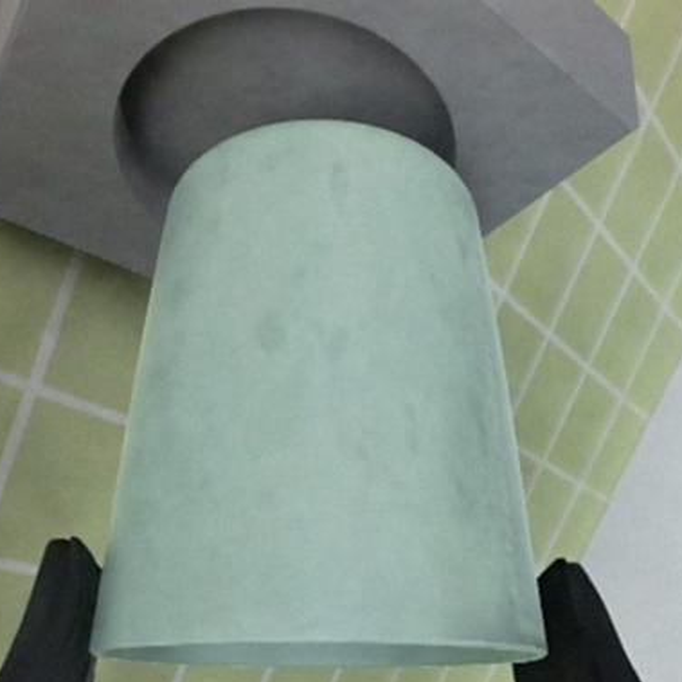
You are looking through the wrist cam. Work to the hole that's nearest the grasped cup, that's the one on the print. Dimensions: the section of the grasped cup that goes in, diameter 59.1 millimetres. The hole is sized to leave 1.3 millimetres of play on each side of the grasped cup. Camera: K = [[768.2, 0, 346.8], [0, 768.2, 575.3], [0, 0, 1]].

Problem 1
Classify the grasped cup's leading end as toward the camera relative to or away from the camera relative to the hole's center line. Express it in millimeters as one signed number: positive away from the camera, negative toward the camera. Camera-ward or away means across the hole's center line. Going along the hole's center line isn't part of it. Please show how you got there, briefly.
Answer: Leading end at [322, 219], hole at [287, 168]
Gap along the axis ≈ 6.6 mm
Pushed straight in, it lands at [323, 190]
Its miss has a component of 19.8 px away from the camera
Scale that way ≈ 3.97 px/mm
Offset = 19.8 / 3.97 = 5.0 mm
Answer: 5.0
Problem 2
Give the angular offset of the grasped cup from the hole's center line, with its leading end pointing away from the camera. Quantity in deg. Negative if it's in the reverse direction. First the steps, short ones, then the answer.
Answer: Leading end at [322, 219]
50 mm back along its center line: [322, 475]
If it were straight, that would be at [319, 466]
The difference has a component of 9.6 px away from the camera
At about 2.15 px/mm, that's 9.6 / 2.15 = 4.5 mm
Its back end leans asin(4.5 / 50) = 5° that way, so its leading end points toward the camera
Answer: -5
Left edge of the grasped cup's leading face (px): [177, 213]
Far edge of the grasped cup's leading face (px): [318, 294]
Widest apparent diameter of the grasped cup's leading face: 291 px
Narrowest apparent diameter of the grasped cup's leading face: 182 px
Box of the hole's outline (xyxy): [113, 8, 456, 273]
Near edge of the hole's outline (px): [285, 7]
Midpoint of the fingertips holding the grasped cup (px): [316, 585]
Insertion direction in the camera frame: [0.00, -0.97, 0.25]
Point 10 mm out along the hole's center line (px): [286, 214]
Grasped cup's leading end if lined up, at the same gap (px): [286, 198]
